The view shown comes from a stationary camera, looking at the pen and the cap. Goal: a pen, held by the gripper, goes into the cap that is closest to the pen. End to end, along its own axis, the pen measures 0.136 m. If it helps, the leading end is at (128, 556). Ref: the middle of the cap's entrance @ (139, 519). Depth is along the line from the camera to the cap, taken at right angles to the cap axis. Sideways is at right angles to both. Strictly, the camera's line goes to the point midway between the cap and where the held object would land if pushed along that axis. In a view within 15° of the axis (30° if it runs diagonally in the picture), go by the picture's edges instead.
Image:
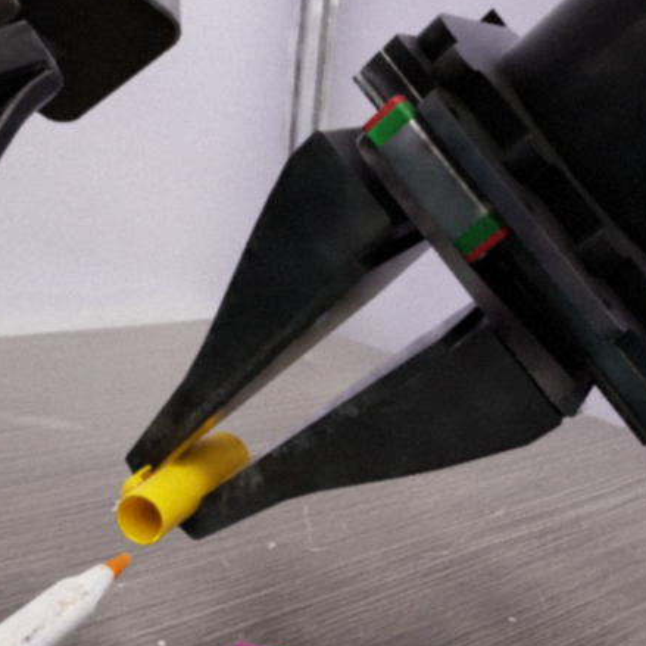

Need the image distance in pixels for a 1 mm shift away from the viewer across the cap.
4.2
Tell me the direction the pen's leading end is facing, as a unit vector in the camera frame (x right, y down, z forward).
[0.48, -0.33, 0.81]
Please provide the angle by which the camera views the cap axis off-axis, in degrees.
36
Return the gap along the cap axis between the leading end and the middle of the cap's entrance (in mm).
8.5
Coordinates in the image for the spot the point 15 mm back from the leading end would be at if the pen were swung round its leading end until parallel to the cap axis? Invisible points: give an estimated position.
(85, 591)
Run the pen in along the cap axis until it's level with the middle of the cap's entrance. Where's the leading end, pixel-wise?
(149, 539)
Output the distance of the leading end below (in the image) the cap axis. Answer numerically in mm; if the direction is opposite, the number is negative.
4.1
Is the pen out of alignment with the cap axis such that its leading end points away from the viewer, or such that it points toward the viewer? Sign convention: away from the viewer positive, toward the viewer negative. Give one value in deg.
-8
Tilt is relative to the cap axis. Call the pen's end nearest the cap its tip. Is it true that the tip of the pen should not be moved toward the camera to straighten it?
Yes
